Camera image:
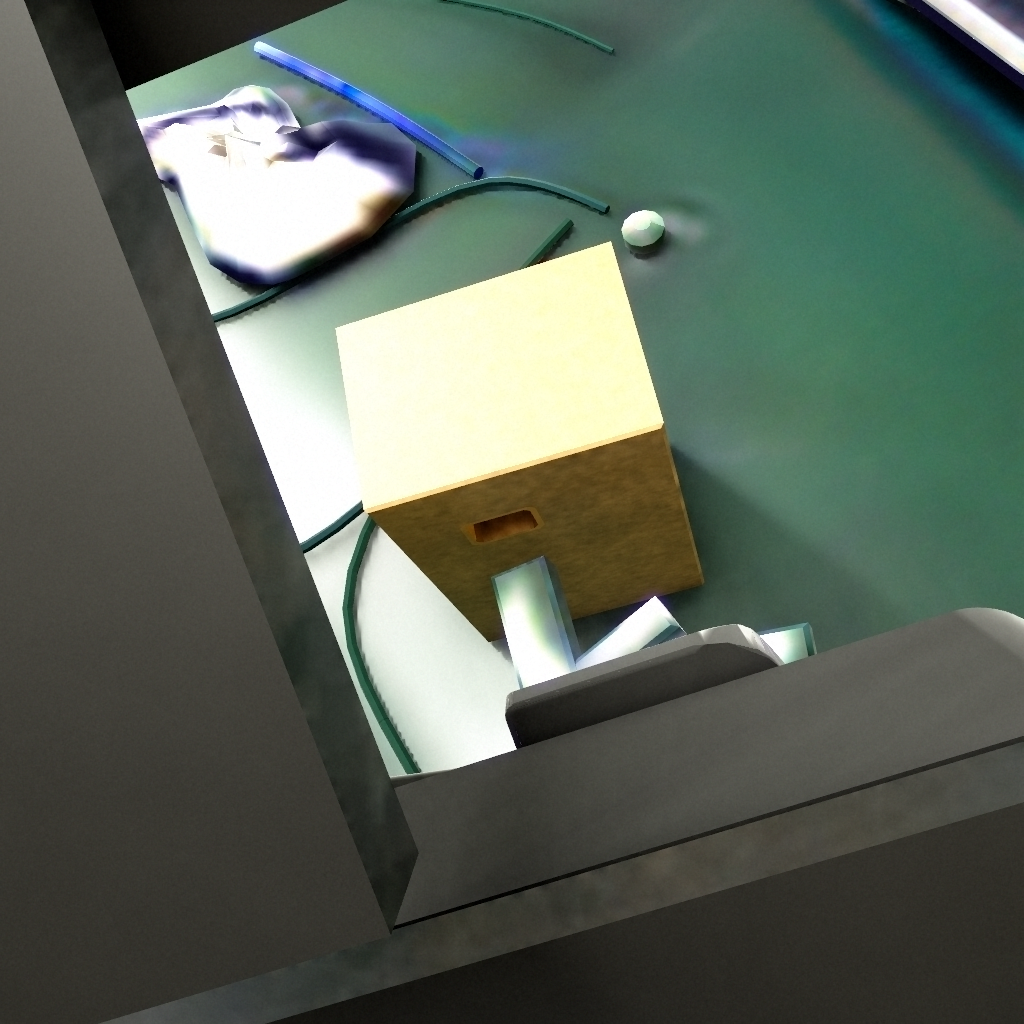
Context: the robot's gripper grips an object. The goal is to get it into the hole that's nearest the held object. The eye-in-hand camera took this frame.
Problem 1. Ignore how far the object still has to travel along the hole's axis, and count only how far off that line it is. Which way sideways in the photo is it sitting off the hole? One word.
right
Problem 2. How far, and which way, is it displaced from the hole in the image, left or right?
1.7 mm right
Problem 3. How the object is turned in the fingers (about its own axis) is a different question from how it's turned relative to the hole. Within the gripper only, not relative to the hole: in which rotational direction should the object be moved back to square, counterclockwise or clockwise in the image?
Clockwise
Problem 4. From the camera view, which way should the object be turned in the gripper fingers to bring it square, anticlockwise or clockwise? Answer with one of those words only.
clockwise
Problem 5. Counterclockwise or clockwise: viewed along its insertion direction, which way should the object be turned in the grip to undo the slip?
It should be turned clockwise in the grip.
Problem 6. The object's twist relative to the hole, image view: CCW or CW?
CCW
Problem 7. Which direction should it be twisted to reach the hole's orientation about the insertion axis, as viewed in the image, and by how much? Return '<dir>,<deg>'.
clockwise,8.5
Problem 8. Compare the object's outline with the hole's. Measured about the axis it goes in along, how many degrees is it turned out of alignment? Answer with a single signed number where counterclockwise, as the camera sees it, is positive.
+8.5 degrees
